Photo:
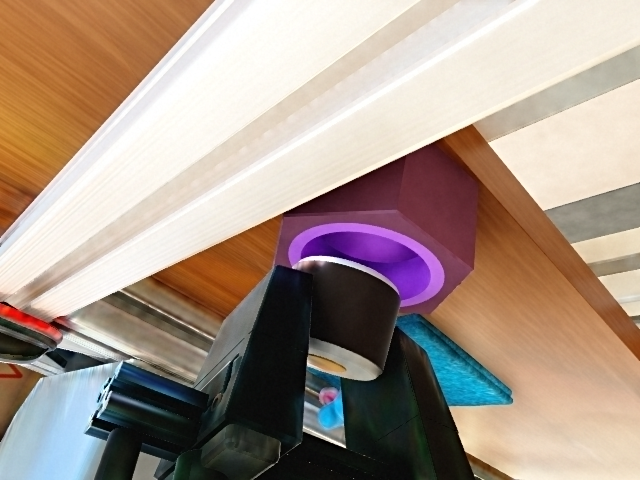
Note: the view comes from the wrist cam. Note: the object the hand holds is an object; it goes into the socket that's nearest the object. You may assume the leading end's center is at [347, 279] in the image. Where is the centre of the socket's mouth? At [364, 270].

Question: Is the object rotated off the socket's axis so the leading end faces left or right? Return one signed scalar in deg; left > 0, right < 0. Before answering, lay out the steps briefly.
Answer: Leading end at [347, 279]
20 mm back along its center line: [326, 345]
If it were straight, that would be at [333, 344]
The difference has a component of 6.6 px left
At about 3.74 px/mm, that's 6.6 / 3.74 = 1.8 mm
Its rear end leans asin(1.8 / 20) = 5° that way, so its leading end points right
Final answer: -5
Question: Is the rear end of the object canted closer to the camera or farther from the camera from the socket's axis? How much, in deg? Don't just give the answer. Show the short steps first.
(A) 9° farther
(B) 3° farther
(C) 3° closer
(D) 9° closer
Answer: If it were straight, the object would be seen about 61° from end-on
It's seen about 70° from end-on
Its rear end leans 70 - 61 = 9° farther from the camera, so its leading end points closer to the camera
Final answer: A
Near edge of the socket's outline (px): [372, 234]
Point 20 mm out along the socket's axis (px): [351, 333]
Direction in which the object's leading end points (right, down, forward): [0.31, -0.86, 0.40]
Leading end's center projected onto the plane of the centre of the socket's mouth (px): [350, 267]
